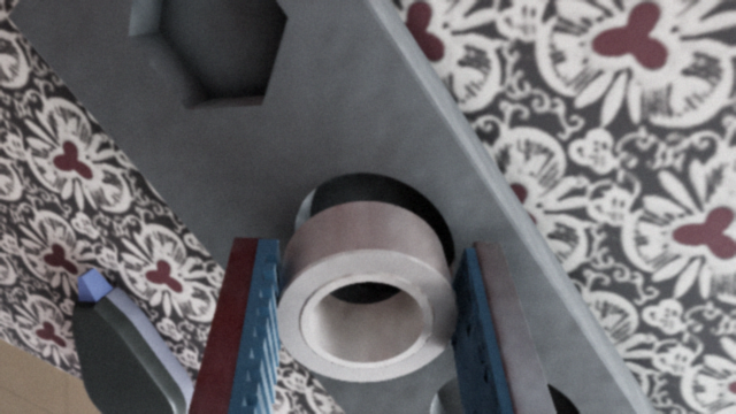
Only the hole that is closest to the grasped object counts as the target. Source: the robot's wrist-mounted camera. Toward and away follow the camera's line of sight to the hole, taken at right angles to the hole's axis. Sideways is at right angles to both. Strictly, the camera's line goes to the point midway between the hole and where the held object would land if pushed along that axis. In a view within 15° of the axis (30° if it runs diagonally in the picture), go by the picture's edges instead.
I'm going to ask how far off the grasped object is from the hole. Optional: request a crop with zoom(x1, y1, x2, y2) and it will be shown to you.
zoom(170, 74, 510, 414)
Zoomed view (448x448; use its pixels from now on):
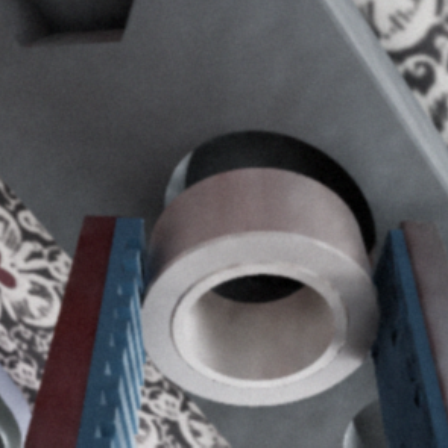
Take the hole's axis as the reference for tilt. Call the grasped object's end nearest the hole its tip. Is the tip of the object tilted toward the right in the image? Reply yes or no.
no
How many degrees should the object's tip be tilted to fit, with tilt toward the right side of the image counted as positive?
19°
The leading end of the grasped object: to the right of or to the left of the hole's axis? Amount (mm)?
0.6 mm right
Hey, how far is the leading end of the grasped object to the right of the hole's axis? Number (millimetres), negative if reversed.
0.6
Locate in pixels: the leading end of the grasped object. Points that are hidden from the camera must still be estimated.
(256, 255)
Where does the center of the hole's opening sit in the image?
(265, 232)
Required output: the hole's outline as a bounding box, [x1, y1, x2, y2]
[164, 130, 375, 319]
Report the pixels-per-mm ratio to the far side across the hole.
4.1
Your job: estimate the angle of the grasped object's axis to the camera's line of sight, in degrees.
40
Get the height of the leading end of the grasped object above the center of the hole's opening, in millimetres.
8.5
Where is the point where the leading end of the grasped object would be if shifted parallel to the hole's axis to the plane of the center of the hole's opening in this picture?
(268, 232)
